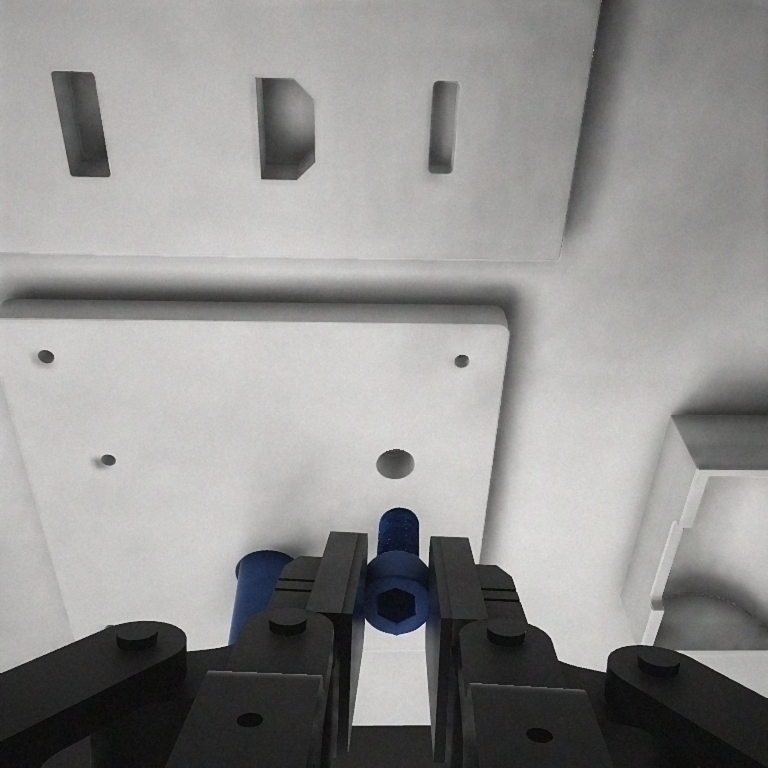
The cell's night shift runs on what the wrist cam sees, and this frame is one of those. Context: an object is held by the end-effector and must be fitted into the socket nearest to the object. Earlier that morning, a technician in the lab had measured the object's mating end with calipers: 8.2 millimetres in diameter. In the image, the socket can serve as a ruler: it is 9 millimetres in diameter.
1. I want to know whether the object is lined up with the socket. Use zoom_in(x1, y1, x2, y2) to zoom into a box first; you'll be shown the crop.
zoom_in(170, 350, 510, 690)
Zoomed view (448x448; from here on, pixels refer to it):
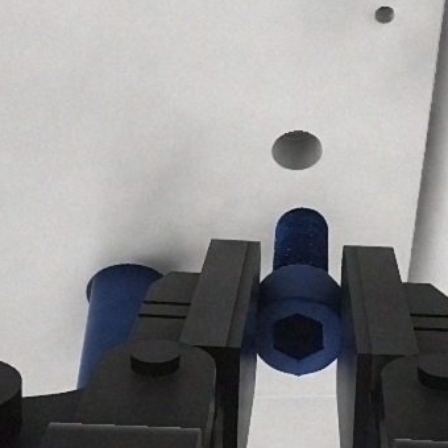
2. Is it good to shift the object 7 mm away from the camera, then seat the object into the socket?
Not yet. Swing the object's tail end 3° right and 14° away from the camera, pivoting on its leading end. Then make that move, and push it straight in.
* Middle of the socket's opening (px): (297, 151)
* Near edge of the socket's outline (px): (296, 131)
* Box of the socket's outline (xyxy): [272, 131, 322, 169]
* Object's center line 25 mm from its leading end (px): (298, 322)
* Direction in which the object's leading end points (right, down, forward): [0.04, -0.36, 0.93]
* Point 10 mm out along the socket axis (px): (299, 188)
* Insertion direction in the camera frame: [-0.02, -0.58, 0.82]
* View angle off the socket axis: 41°
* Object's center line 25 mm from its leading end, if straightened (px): (308, 355)
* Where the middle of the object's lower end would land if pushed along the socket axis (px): (296, 121)
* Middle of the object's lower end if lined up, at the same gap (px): (303, 259)
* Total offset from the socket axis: 7 mm
